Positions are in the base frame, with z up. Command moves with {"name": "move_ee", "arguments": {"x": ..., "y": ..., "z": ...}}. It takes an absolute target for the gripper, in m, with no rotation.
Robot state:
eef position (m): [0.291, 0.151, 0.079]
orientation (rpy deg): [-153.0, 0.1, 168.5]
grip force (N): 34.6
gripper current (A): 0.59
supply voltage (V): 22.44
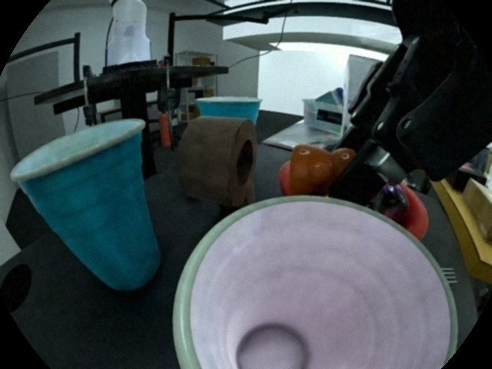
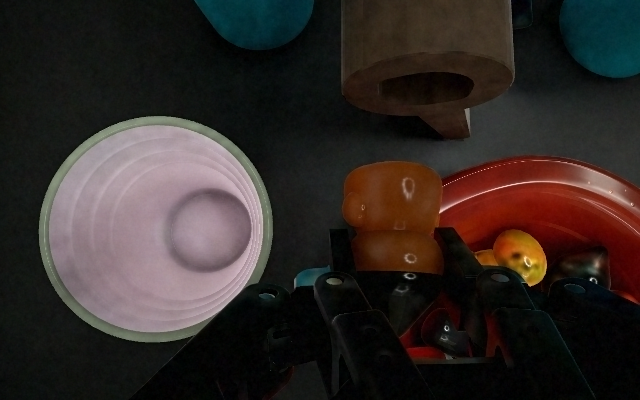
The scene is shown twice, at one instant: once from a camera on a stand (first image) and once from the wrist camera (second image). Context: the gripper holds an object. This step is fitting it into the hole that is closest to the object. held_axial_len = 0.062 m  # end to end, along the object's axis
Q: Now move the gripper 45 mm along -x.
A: {"name": "move_ee", "arguments": {"x": 0.246, "y": 0.151, "z": 0.079}}
